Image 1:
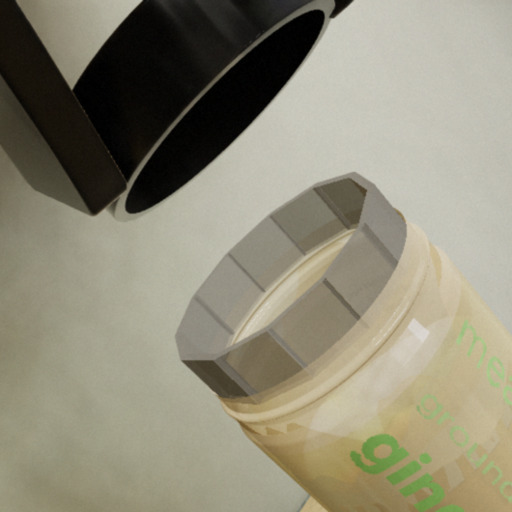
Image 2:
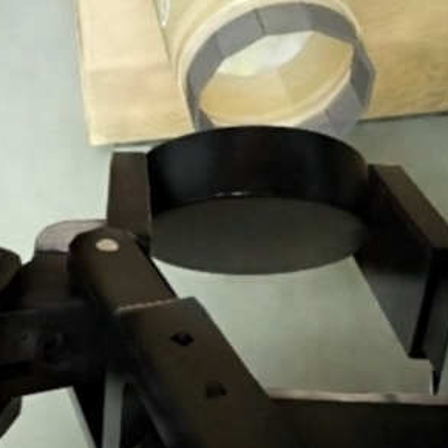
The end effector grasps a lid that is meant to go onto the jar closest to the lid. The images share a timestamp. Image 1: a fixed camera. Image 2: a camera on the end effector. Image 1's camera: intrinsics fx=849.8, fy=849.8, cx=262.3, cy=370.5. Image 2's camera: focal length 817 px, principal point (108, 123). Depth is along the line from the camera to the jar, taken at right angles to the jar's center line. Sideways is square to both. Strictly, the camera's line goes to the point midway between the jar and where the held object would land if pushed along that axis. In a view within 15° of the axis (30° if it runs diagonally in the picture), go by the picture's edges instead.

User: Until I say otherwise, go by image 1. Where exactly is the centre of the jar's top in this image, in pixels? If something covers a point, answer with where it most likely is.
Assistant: (268, 264)
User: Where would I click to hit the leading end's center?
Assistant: (225, 117)
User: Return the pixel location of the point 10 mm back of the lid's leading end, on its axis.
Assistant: (182, 71)
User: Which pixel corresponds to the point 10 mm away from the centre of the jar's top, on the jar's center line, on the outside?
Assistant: (228, 221)
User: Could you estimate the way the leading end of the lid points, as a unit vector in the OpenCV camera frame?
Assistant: [0.69, 0.72, 0.05]
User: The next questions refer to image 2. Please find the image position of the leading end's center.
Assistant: (247, 177)
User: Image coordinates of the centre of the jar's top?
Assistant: (283, 101)
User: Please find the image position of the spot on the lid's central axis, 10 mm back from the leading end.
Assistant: (249, 221)
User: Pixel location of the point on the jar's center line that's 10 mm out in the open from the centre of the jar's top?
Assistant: (295, 130)
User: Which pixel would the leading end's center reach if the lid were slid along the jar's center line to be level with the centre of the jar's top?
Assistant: (227, 112)
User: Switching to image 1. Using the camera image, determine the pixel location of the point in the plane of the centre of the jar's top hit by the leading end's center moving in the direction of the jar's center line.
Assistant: (306, 210)
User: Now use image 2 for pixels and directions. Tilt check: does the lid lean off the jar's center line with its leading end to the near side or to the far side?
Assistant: Near side
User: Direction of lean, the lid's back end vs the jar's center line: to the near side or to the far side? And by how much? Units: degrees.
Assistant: Far side, 16°
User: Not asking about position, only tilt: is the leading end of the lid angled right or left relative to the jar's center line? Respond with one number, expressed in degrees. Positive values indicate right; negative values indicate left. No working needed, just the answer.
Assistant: 14
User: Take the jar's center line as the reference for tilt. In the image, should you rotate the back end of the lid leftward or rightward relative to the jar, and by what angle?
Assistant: Rightward, 14°
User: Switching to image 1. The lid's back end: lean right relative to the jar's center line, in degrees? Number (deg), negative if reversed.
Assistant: -1
